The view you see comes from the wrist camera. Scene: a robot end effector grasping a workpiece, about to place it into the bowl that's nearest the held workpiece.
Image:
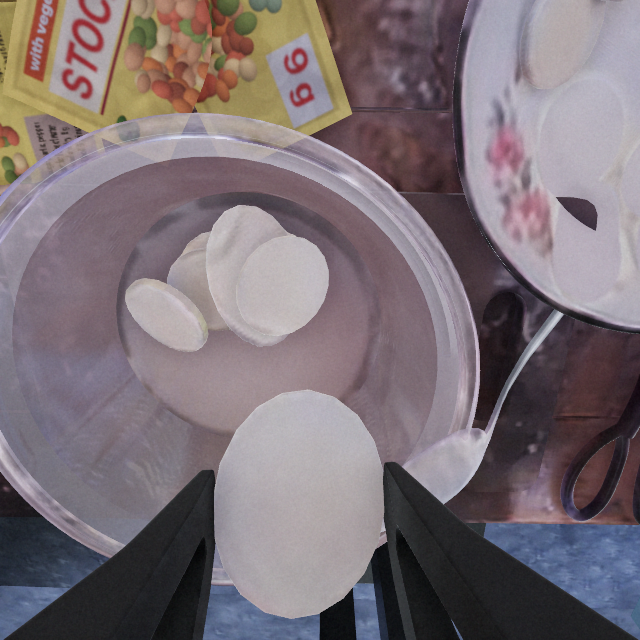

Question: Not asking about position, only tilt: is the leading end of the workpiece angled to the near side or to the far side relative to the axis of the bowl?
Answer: far side
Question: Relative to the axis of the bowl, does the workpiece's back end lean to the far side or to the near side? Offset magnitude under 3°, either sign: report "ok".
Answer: near side
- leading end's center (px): (299, 496)
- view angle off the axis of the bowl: 33.3°
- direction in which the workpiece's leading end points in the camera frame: [-0.12, 0.09, 0.99]
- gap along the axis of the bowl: 42 mm
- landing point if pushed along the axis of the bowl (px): (305, 407)
